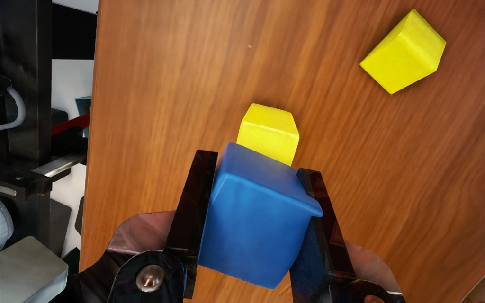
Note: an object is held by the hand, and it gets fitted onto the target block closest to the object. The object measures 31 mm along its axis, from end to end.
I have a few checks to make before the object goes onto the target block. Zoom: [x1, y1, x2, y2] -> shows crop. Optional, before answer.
[180, 90, 350, 260]
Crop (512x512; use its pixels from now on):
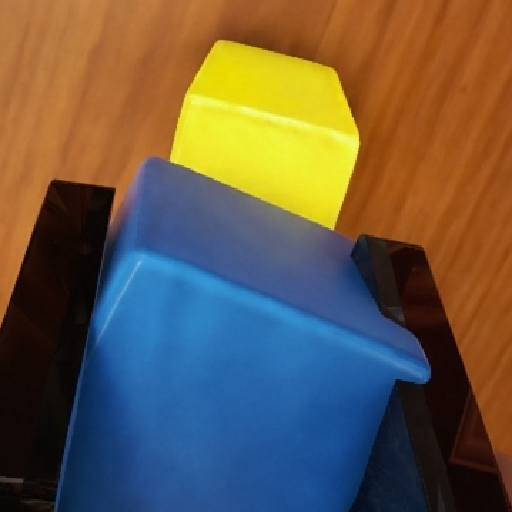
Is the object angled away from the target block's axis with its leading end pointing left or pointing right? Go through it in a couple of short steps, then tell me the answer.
Leading end at (204, 293)
30 mm back along its center line: (214, 441)
If it were straight, that would be at (171, 446)
The difference has a component of 41.4 px right
At about 10.94 px/mm, that's 41.4 / 10.94 = 3.8 mm
Its back end leans asin(3.8 / 30) = 7° that way, so its leading end points left
=> Left
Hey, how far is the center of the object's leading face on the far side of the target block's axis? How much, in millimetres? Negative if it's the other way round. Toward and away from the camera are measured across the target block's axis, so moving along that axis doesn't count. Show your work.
Leading end at (204, 293), target block at (250, 199)
Gap along the axis ≈ 27.5 mm
Pushed straight on, it lands at (220, 215)
Its miss has a component of 20.5 px to the far side
Scale that way ≈ 5.67 px/mm
Offset = 20.5 / 5.67 = 3.6 mm
=> 3.6
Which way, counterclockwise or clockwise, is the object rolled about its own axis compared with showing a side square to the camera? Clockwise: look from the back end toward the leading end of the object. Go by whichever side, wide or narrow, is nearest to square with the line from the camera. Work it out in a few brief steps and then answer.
Across its leading end, its midline runs from (97, 249) to (306, 335)
Square to the camera, that would run from (89, 301) to (319, 285)
So it's rolled about 29° clockwise
=> Clockwise
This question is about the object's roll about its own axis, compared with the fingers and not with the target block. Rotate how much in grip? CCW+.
+13°
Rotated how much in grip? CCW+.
-13°
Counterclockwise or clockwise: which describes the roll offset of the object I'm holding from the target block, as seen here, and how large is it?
Clockwise, 12°.
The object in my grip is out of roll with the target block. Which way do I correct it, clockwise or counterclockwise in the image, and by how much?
Counterclockwise, by 12°.
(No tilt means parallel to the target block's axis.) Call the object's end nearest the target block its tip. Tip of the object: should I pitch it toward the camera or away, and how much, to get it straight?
Toward, 2°
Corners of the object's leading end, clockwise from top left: (145, 144), (361, 239), (256, 423), (53, 344)
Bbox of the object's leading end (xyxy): [53, 144, 361, 423]
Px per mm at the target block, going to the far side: 5.7
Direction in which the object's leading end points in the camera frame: [-0.01, -0.31, 0.95]
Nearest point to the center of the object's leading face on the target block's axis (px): (242, 274)
